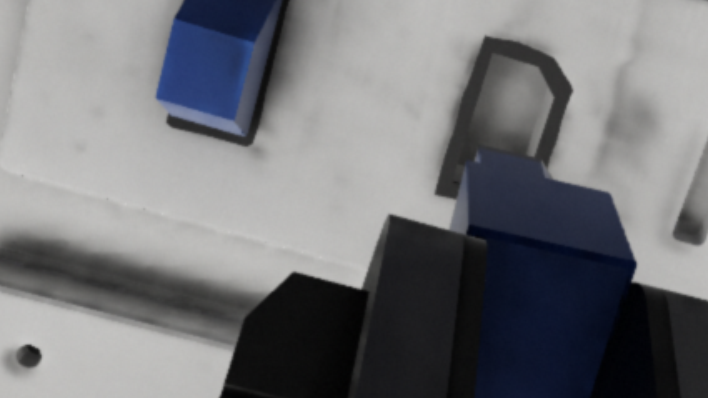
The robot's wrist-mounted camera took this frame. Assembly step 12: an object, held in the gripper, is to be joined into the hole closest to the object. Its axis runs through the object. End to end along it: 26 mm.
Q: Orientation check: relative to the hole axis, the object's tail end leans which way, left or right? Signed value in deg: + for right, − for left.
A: 0
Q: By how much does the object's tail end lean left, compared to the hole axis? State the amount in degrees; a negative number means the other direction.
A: 0
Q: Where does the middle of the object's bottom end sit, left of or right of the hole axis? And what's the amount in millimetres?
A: Left, 2.4 mm
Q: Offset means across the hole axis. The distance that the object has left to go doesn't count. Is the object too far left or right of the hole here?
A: left
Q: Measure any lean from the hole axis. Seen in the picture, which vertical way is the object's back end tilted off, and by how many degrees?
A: Down, 2°
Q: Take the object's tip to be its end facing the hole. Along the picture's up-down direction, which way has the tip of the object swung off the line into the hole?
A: Upward
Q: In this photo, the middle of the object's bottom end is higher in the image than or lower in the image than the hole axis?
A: Higher
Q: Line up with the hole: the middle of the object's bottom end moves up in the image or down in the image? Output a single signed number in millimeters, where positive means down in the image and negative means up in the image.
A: +1.7
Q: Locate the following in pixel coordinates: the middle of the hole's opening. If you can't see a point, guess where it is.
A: [506, 128]
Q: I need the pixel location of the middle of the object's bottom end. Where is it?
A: [503, 244]
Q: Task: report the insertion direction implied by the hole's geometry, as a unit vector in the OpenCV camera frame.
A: [-0.08, -0.31, 0.95]
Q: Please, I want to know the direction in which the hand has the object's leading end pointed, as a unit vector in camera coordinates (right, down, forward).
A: [-0.07, -0.35, 0.93]
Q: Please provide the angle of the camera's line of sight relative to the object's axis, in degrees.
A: 22 degrees
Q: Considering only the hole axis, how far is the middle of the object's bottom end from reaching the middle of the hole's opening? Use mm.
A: Unclear from nearly end-on: probably 41 to 58 mm. A side view would settle it.
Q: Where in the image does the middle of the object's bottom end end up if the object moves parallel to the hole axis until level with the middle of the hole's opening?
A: [488, 116]
